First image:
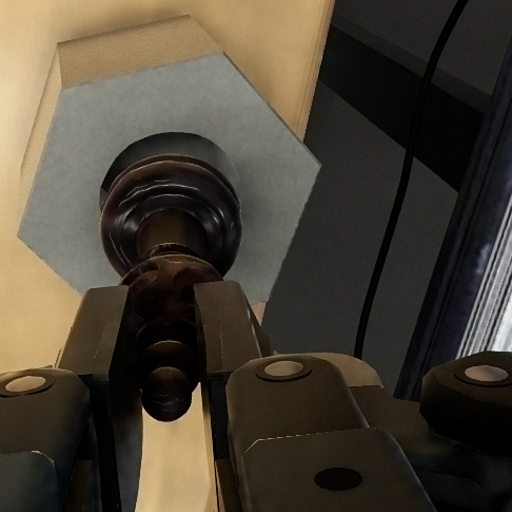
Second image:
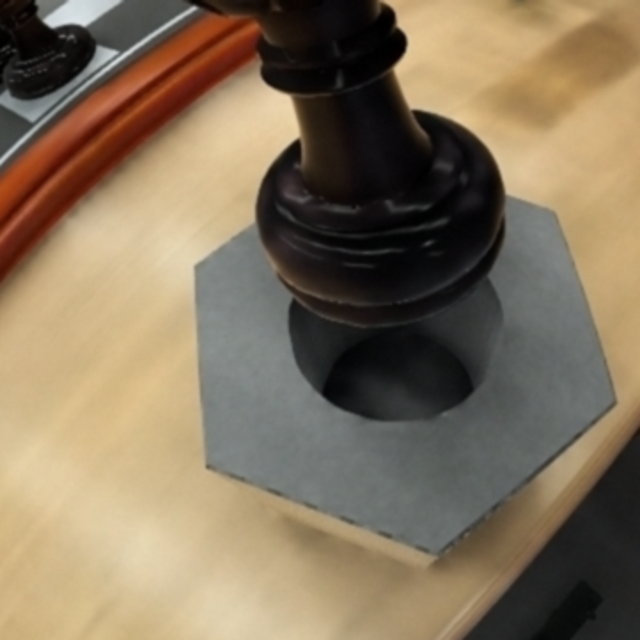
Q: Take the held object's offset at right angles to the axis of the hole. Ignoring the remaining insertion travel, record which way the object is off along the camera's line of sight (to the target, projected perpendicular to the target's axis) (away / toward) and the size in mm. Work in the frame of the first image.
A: Toward, 3 mm
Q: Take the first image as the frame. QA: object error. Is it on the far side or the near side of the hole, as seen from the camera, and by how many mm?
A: Near side, 3 mm
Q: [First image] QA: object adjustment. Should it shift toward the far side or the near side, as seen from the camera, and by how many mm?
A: Far side, 3 mm
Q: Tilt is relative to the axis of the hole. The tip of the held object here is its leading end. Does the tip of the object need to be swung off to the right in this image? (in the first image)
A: No.
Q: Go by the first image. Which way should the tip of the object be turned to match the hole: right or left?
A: Left
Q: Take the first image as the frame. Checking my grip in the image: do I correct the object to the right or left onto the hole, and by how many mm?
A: Right, 1 mm
